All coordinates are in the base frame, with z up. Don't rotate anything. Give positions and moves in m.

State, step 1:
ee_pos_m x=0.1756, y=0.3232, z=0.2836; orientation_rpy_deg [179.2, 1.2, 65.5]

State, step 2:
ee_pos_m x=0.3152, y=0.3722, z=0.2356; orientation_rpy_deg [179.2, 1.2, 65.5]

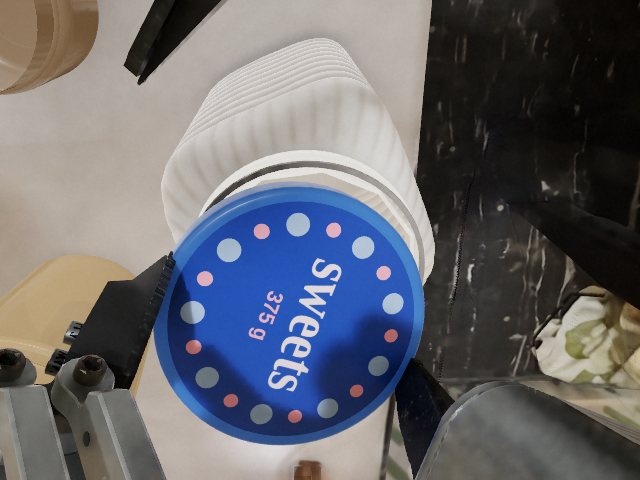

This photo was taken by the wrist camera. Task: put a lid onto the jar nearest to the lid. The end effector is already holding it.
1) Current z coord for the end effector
0.2356 m
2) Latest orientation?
[179.2, 1.2, 65.5]
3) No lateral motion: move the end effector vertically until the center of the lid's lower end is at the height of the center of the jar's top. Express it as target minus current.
x=0.0000, y=0.0000, z=-0.0130
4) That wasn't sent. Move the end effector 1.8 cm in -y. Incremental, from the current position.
x=0.0000, y=-0.0180, z=0.0000
